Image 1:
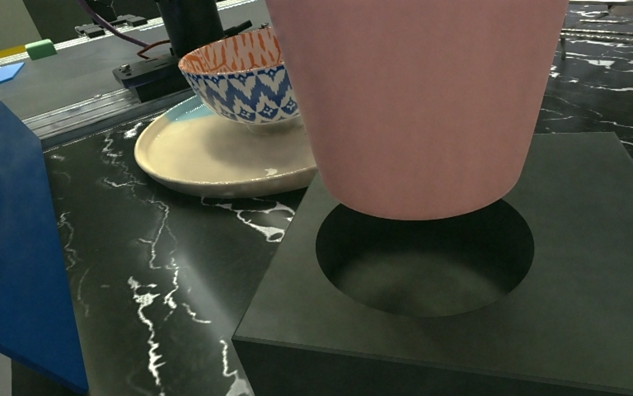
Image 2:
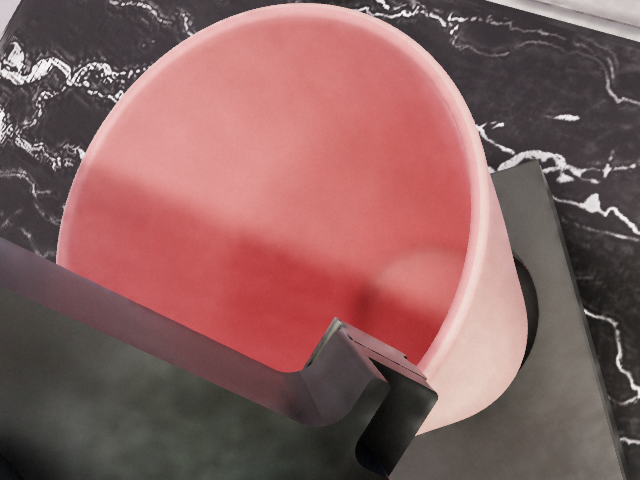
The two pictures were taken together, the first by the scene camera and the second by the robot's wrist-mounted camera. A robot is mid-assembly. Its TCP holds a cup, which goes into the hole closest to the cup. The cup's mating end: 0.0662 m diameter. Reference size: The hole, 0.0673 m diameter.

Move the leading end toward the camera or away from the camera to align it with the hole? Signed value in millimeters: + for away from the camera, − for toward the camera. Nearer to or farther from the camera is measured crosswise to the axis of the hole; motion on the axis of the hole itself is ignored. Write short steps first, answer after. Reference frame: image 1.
Image 1: leading end at (415, 164), hole at (417, 233)
Image 2: leading end at (435, 329), hole at (443, 312)
Let g be the gap along the axis, d the offset away from image 1's camera, and s the offset to the right in image 1
s ≈ 0.1 mm
In image 1 it looks 21.8 mm out along the axis: 0.77 g + 0.63 d = 21.8
In image 2 it looks -1.1 mm out along the axis: 0.3 g - 0.75 d + 0.59 s = -1.1
Solving: g = 20.4 mm, d = 9.7 mm
=> -9.7
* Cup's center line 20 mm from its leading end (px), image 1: (413, 104)
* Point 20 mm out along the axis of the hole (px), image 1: (416, 181)
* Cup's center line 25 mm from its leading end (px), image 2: (413, 317)
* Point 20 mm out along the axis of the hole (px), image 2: (427, 302)
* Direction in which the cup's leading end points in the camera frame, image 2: [0.40, 0.26, 0.88]
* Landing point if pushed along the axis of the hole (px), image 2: (450, 338)
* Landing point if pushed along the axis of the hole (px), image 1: (417, 215)
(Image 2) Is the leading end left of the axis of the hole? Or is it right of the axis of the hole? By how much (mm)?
Right, 2.3 mm
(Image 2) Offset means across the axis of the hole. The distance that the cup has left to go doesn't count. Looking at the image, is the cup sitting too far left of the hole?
No
